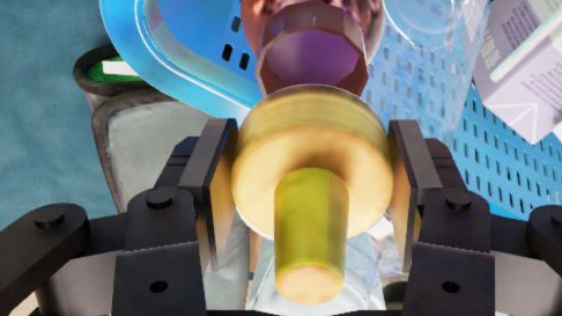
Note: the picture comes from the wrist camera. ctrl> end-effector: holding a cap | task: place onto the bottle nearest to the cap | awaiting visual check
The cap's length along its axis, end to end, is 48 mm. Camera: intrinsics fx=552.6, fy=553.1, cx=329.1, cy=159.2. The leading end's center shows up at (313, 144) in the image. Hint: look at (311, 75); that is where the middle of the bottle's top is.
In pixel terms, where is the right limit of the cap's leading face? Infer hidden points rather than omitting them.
(386, 146)

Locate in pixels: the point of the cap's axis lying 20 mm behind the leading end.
(311, 195)

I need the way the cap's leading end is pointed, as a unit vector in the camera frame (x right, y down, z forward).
[-0.01, -0.64, 0.77]

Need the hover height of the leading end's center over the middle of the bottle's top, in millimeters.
30

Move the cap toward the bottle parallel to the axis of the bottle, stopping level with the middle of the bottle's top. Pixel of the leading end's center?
(313, 82)

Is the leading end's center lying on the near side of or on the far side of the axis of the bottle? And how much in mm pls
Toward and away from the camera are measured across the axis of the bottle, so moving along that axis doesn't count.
2 mm to the far side

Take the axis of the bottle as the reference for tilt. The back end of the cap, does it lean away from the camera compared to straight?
No

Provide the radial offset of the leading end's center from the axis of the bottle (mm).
3
